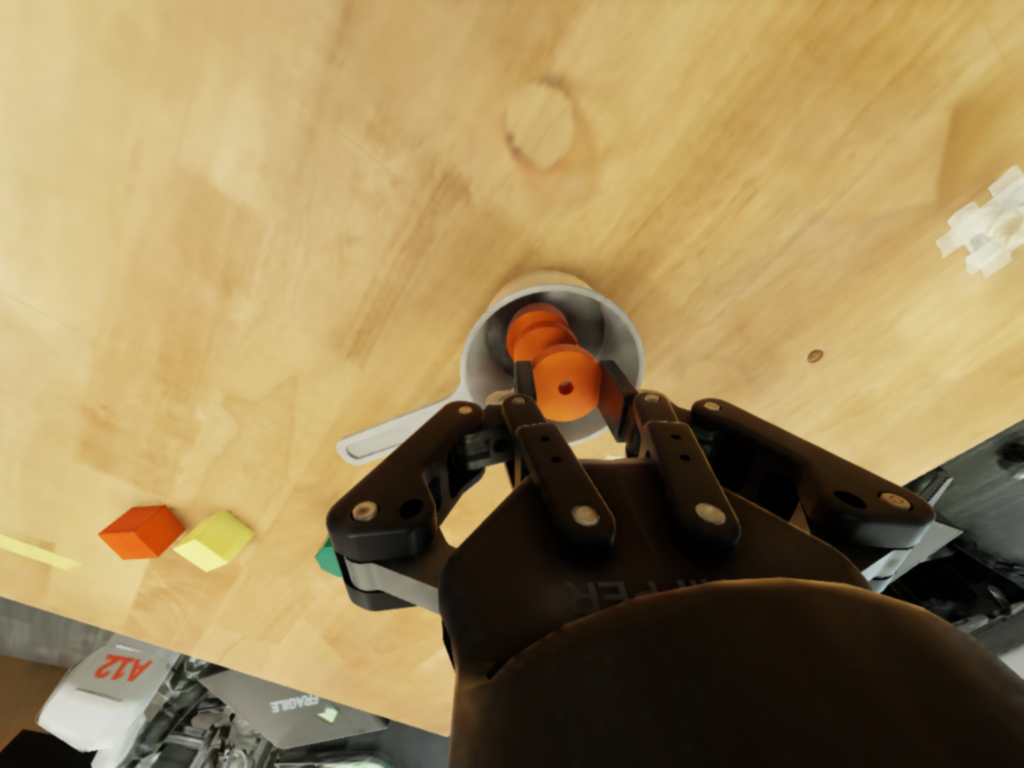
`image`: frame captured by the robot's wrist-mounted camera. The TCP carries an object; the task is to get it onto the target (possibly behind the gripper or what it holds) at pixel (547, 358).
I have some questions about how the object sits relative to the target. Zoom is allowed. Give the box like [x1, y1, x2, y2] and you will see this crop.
[490, 300, 650, 460]
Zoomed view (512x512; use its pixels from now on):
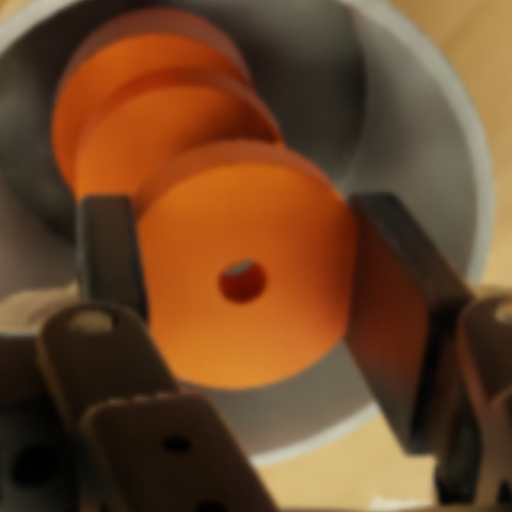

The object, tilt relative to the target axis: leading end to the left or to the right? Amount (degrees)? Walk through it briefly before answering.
Leading end at [231, 253]
10 mm back along its center line: [242, 281]
If it were straight, that would be at [238, 285]
The difference has a component of 4.5 px to the right
At about 7.0 px/mm, that's 4.5 / 7.0 = 0.6 mm
Its tail end leans asin(0.6 / 10) = 3° that way, so its leading end points to the left
Answer: 3 degrees left

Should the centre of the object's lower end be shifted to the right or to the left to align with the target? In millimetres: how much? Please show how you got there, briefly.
Leading end at [231, 253], target at [182, 188]
Gap along the axis ≈ 22.0 mm
Pushed straight on, it lands at [219, 192]
Its miss has a component of 35.0 px to the right
Scale that way ≈ 5.95 px/mm
Offset = 35.0 / 5.95 = 5.9 mm
Answer: 5.9 mm left

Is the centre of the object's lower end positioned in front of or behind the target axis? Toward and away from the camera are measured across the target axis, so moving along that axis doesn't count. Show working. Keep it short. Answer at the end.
Leading end at [231, 253], target at [182, 188]
Gap along the axis ≈ 22.0 mm
Pushed straight on, it lands at [219, 192]
Its miss has a component of 10.7 px away from the viewer
Scale that way ≈ 5.36 px/mm
Offset = 10.7 / 5.36 = 2.0 mm
Answer: behind

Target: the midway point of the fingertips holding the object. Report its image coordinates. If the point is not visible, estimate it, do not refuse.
[233, 250]

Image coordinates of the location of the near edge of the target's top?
[163, 86]

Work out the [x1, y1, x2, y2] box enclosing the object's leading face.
[112, 139, 350, 356]

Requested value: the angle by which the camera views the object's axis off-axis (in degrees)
26

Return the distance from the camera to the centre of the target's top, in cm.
19.2 cm

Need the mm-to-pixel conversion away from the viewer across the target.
5.4

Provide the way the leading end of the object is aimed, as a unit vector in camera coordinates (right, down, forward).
[-0.03, -0.43, 0.90]
